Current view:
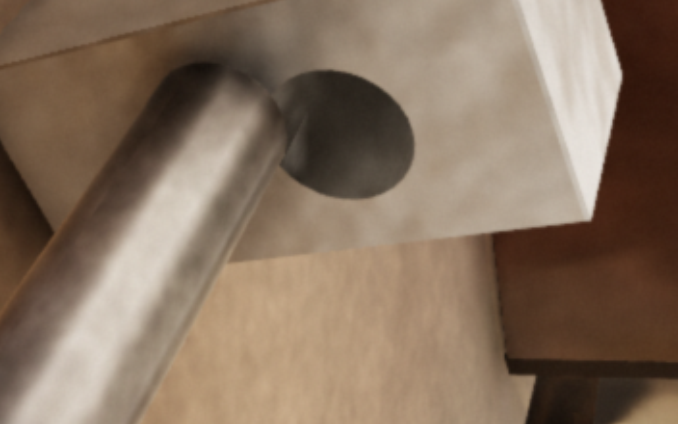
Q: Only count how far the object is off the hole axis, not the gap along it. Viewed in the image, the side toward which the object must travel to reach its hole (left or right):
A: Right

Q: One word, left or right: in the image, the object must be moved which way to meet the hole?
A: right

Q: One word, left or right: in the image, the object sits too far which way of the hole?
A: left

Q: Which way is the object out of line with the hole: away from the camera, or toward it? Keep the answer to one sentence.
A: It is out of line away from the camera.
